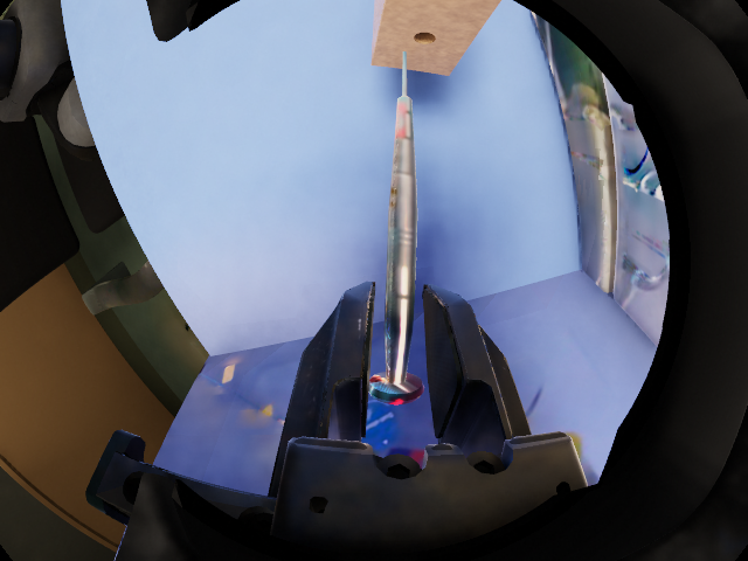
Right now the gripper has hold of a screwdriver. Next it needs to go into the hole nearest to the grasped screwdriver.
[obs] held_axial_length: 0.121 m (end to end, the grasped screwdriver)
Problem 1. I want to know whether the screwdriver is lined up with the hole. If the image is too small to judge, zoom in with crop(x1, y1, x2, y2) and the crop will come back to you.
crop(370, 10, 490, 130)
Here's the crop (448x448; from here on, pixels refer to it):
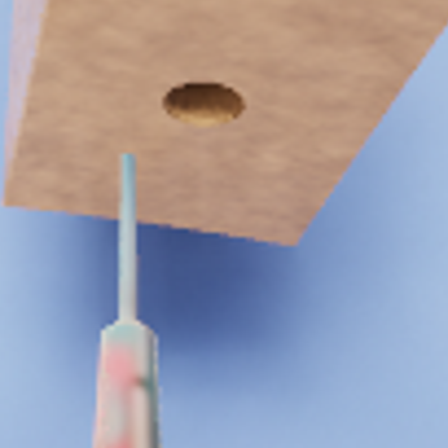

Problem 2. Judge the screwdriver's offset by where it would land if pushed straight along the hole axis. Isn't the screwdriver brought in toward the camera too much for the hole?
No

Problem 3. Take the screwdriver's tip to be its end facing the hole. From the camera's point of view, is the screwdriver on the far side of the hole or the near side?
The far side

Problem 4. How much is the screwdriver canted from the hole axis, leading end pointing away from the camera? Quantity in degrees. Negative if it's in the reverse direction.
-5

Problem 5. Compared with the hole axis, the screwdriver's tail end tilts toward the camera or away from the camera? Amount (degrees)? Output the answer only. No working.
Away, 5 degrees

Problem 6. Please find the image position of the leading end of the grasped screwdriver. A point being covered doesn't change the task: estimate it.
(128, 156)

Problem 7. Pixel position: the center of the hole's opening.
(203, 103)

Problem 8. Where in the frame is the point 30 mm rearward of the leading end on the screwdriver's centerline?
(127, 444)

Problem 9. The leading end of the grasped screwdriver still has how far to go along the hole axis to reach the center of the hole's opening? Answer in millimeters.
0.8 mm

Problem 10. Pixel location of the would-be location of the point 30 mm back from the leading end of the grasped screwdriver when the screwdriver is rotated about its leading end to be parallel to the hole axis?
(125, 432)

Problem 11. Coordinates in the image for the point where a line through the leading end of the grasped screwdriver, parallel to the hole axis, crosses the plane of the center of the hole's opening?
(128, 150)
